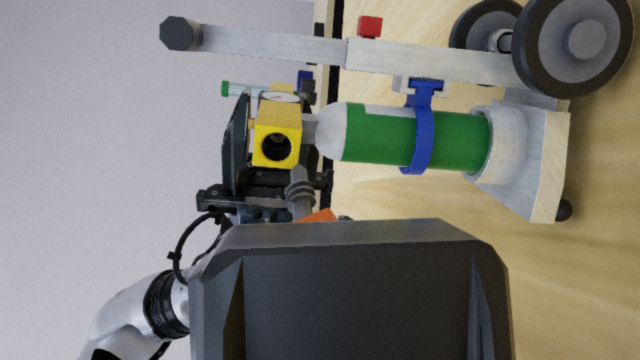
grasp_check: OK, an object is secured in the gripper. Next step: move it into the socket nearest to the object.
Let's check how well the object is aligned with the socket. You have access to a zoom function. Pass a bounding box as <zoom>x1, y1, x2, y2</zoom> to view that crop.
<zoom>200, 130, 340, 270</zoom>
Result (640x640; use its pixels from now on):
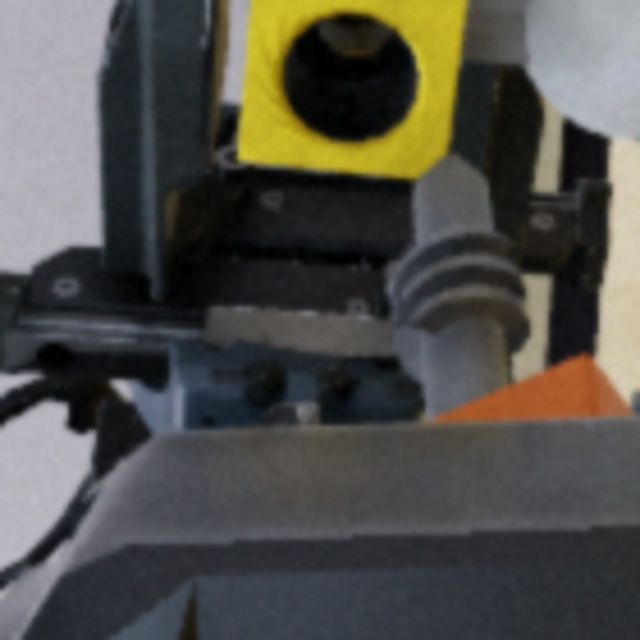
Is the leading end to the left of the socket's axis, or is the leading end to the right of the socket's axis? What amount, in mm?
Right, 9.2 mm
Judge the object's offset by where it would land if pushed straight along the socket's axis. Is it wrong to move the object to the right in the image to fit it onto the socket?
Yes
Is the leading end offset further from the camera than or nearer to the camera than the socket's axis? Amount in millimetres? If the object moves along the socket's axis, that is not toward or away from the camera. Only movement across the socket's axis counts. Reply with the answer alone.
Further, 7.4 mm
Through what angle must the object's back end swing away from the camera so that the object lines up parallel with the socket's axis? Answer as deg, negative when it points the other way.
-15
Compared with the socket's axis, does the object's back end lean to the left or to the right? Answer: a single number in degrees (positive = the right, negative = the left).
+1
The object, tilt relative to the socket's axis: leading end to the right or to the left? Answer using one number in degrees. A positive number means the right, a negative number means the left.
-1
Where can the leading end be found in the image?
(448, 163)
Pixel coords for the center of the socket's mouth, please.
(349, 80)
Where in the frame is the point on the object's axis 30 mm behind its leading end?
(465, 386)
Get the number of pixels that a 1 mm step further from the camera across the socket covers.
10.0
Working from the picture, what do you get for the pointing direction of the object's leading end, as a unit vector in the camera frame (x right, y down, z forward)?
[-0.08, -0.64, 0.76]
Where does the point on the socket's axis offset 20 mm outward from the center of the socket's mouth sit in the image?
(345, 163)
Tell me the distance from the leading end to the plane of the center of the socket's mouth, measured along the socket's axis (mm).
2.9 mm
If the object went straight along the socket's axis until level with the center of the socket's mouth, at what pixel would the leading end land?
(448, 151)
